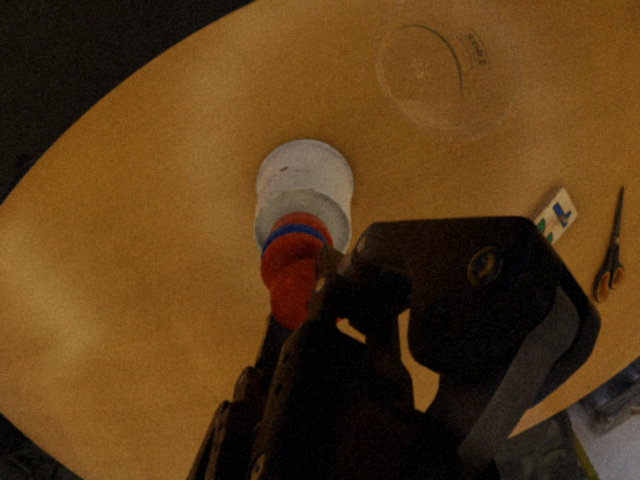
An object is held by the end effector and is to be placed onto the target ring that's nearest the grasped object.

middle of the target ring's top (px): (297, 273)
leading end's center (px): (309, 291)
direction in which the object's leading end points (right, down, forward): [-0.23, -0.48, 0.85]
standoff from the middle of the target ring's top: 15.4 mm
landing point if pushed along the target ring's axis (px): (309, 273)
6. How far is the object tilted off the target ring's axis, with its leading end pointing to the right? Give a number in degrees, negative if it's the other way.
-11.7
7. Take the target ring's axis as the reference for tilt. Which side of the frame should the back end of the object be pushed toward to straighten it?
Left
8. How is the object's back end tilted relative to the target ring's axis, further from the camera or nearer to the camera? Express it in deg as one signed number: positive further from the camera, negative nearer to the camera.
+3.1
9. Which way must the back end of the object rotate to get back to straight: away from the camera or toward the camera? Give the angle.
Toward the camera, 3.1°
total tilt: 12.1°
